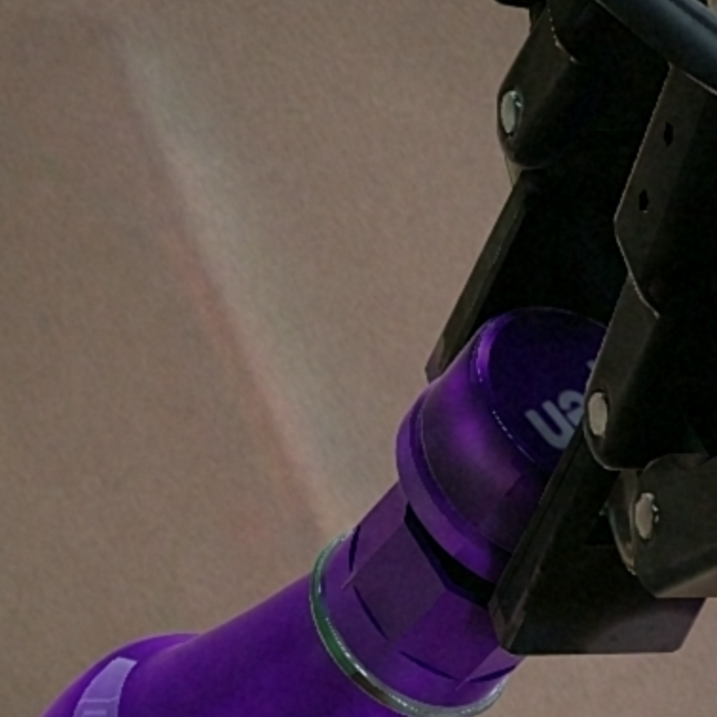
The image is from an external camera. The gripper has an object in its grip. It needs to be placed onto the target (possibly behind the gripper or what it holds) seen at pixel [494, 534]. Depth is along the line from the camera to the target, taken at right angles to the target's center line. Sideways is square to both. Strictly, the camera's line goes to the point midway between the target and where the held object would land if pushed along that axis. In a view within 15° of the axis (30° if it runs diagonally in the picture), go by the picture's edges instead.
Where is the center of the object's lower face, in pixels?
x=510, y=491

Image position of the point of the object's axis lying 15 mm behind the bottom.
x=575, y=412

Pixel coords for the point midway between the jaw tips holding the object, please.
x=548, y=509

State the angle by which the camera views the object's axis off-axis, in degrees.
49°

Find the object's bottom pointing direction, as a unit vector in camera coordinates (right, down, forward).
[-0.48, 0.57, 0.67]

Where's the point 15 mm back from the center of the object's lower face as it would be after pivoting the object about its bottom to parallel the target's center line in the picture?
x=581, y=416

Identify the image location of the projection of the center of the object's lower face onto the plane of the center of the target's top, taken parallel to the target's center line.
x=492, y=510

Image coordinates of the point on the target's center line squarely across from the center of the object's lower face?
x=512, y=515

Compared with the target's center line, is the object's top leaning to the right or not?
No

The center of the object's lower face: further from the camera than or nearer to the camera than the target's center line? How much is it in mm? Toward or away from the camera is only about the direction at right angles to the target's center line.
Further, 2.8 mm

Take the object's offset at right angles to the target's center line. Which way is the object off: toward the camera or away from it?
Away from the camera, 2.8 mm.
